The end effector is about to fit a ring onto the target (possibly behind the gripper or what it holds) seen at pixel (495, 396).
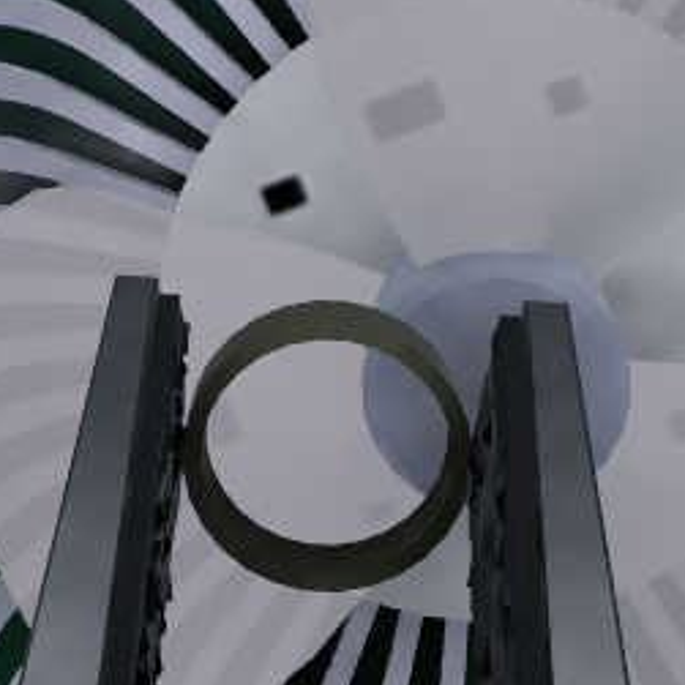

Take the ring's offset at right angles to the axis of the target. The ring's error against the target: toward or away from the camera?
Toward

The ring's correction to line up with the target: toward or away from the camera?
Away

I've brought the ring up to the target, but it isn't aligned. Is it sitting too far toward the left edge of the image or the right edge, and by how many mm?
The left edge, 18 mm

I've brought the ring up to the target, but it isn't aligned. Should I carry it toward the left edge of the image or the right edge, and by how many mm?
The right edge, 18 mm

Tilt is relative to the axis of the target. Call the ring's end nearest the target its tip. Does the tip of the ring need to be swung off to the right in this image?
Yes.

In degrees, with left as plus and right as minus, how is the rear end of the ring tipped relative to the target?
-4°
